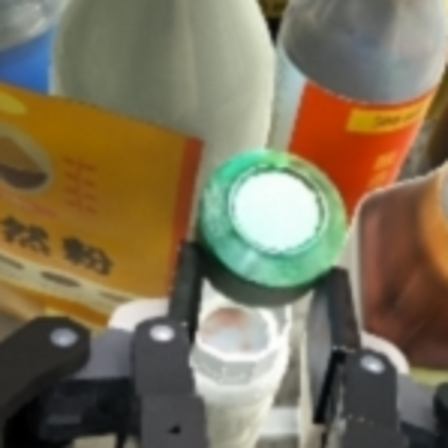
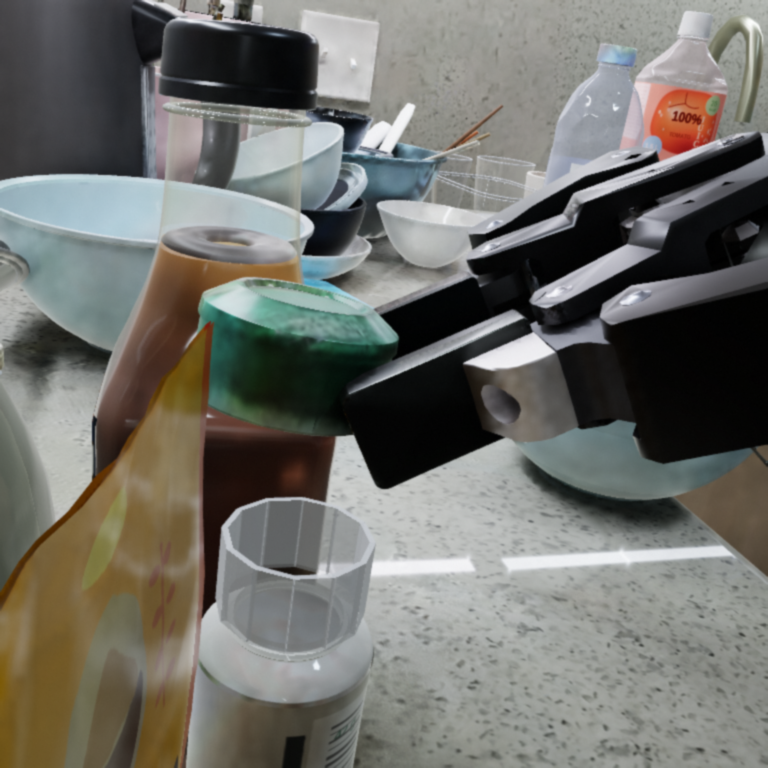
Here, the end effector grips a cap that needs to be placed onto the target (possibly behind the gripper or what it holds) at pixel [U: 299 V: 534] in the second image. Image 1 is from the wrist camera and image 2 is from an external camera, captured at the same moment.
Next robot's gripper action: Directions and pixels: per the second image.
Tilt the cap's upper end 5° left and 6° towards the camera, pivoting on its bottom. Move the cap 6.7 mm right and 1.4 mm towards the camera. Then guide it straight on.
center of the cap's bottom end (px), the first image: [260, 243]
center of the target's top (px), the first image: [239, 310]
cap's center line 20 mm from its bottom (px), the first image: [276, 212]
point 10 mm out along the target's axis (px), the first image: [243, 295]
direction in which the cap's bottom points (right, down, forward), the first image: [-0.25, 0.57, 0.78]
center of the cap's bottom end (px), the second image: [283, 402]
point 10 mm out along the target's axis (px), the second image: [304, 494]
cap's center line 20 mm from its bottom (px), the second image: [302, 309]
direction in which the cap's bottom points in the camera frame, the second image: [-0.23, 0.94, 0.25]
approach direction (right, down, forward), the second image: [-0.14, 0.92, 0.35]
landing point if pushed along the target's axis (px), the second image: [269, 528]
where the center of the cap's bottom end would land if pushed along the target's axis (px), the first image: [248, 292]
